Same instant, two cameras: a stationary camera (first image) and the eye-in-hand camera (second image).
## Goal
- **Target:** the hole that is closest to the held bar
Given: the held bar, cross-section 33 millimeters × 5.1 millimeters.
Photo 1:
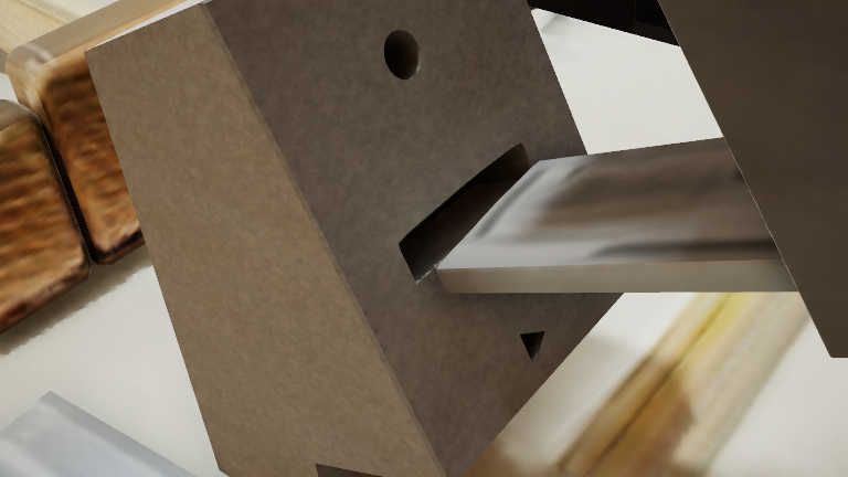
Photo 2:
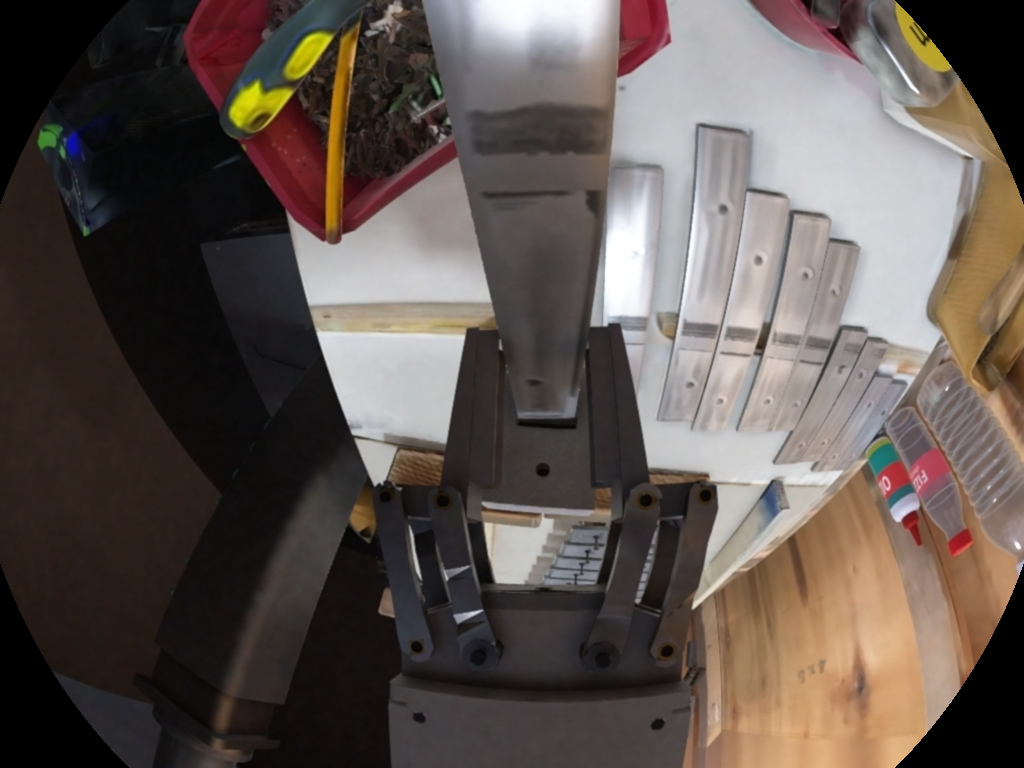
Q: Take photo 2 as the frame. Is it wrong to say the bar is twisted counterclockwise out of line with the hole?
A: No
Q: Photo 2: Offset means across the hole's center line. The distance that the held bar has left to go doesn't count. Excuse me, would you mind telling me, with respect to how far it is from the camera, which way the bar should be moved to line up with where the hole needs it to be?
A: Nearer the camera
